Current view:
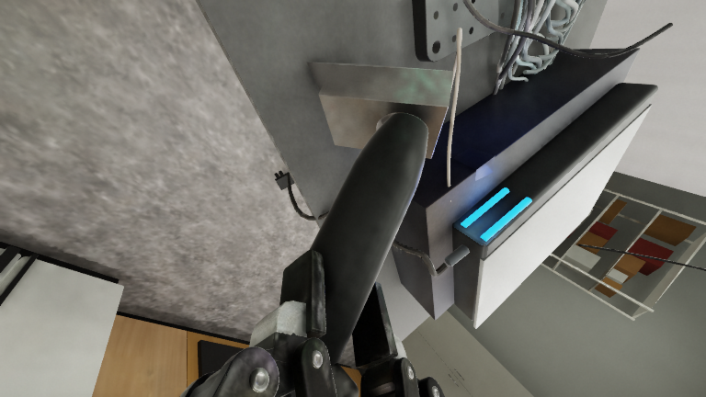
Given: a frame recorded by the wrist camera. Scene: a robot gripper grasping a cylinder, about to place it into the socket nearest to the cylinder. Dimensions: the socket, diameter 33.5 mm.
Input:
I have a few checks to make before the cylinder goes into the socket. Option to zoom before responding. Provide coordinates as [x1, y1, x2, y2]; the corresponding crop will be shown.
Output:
[230, 20, 580, 370]
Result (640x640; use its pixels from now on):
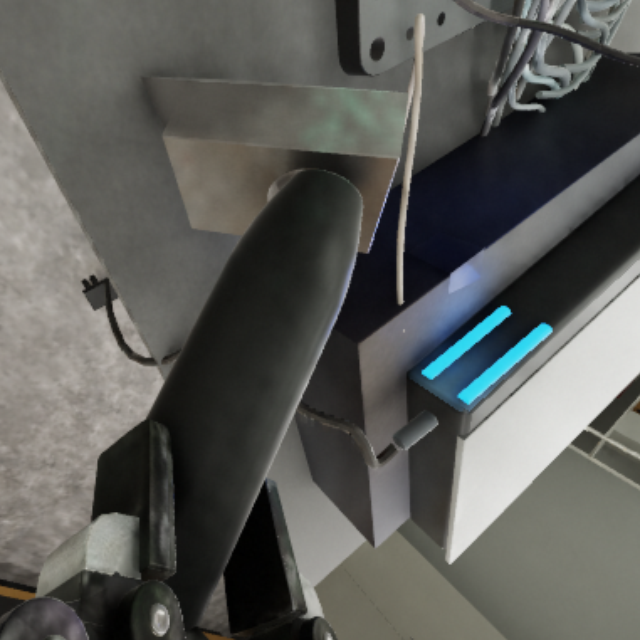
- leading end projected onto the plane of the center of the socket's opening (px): (329, 180)

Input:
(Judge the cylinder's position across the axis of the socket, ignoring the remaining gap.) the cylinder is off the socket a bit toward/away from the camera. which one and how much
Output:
toward, 12 mm

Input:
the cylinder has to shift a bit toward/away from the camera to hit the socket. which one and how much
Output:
away, 12 mm
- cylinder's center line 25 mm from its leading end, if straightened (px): (314, 253)
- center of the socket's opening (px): (312, 203)
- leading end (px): (327, 191)

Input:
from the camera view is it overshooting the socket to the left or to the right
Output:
to the right

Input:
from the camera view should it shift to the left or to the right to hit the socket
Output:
to the left
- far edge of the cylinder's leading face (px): (324, 210)

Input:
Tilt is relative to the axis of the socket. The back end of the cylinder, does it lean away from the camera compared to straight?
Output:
Yes

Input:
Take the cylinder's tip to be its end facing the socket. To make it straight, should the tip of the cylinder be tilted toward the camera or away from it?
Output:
The tip should be tilted 12° away from the camera.

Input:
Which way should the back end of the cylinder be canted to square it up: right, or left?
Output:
It should be canted right.

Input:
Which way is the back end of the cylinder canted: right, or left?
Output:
It's canted left.
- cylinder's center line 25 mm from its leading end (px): (296, 256)
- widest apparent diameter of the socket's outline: 94 px
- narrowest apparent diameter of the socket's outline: 64 px
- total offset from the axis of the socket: 13 mm
